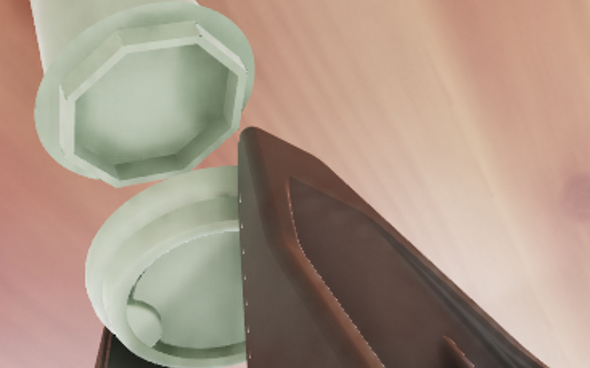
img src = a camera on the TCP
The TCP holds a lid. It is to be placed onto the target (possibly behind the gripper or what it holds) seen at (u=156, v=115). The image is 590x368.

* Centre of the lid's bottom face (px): x=213, y=258
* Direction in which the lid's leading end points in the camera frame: [-0.17, -0.58, 0.80]
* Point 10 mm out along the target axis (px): x=177, y=159
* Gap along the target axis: 22 mm
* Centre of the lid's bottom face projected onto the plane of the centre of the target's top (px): x=166, y=153
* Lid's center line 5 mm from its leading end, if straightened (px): x=226, y=286
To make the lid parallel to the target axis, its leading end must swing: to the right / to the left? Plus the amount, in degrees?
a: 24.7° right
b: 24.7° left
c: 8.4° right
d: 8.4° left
d
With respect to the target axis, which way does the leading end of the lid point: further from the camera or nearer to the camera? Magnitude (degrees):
4.4° further
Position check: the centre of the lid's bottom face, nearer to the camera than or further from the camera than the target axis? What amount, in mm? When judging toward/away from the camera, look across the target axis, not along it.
9 mm further
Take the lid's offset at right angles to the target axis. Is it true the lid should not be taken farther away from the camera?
Yes
